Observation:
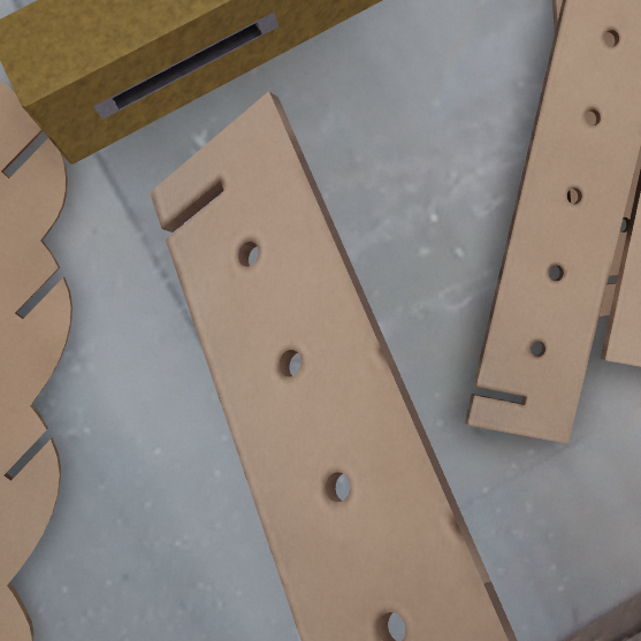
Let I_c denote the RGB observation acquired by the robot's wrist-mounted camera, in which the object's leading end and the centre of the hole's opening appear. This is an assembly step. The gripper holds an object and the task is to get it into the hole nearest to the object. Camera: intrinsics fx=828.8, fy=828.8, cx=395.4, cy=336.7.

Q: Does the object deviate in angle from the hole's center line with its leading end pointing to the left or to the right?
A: Right

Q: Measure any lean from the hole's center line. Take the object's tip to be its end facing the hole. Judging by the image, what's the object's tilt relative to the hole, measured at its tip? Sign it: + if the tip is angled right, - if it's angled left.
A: 7°

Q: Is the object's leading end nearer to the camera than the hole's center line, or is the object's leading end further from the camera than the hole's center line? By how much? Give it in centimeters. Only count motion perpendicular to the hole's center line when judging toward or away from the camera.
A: Nearer, 0.09 cm

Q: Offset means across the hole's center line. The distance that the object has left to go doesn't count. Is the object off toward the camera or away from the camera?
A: toward the camera

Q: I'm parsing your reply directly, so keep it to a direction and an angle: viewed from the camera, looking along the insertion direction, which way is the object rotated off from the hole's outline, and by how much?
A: counterclockwise 26°

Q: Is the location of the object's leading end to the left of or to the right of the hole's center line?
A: Left

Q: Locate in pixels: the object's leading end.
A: [212, 146]

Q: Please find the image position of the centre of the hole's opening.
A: [188, 65]

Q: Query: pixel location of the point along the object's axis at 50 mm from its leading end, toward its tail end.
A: [293, 357]

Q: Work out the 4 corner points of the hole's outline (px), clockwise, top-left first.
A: [111, 98], [257, 22], [261, 34], [118, 109]

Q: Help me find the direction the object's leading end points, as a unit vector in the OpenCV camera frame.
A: [-0.38, -0.84, 0.38]

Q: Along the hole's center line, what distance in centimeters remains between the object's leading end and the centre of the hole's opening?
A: 2.25 cm

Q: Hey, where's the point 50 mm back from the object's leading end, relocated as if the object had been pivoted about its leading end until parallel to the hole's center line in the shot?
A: [325, 340]

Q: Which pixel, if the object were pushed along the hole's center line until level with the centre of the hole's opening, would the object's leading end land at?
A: [169, 72]

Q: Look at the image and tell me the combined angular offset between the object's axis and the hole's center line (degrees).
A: 7 degrees
